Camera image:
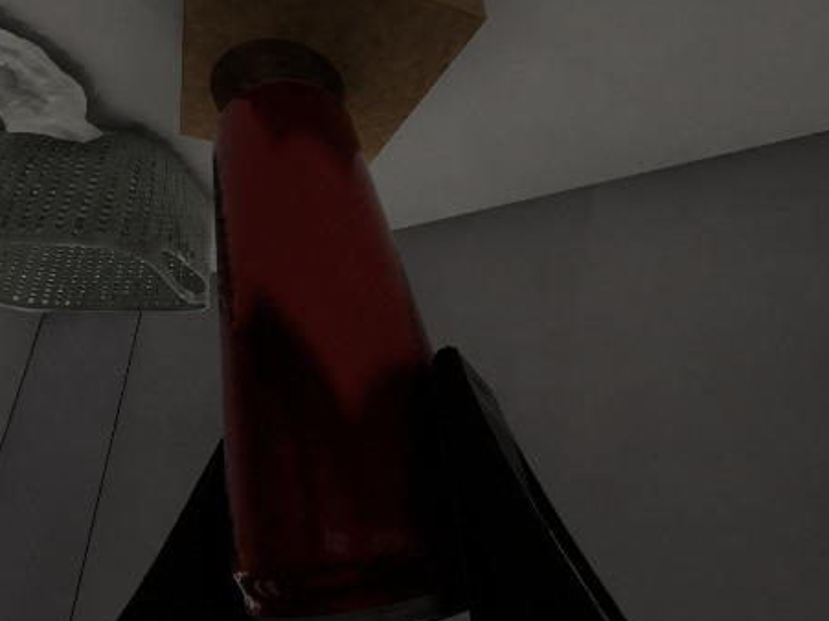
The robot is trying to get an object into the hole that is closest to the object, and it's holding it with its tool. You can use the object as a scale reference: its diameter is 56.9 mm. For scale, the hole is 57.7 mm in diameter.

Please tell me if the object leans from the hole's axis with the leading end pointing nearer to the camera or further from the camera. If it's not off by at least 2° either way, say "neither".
further
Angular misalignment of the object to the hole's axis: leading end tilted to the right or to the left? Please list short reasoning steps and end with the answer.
Leading end at (281, 131)
50 mm back along its center line: (300, 226)
If it were straight, that would be at (271, 241)
The difference has a component of 26.1 px to the right
At about 2.83 px/mm, that's 26.1 / 2.83 = 9.2 mm
Its rear end leans asin(9.2 / 50) = 11° that way, so its leading end points to the left
Final answer: left
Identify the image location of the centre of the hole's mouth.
(277, 97)
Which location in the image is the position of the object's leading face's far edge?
(279, 174)
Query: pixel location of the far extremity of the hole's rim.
(274, 140)
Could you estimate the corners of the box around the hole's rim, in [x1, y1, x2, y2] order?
[209, 38, 344, 141]
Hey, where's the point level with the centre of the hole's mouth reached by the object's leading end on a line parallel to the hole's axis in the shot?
(284, 99)
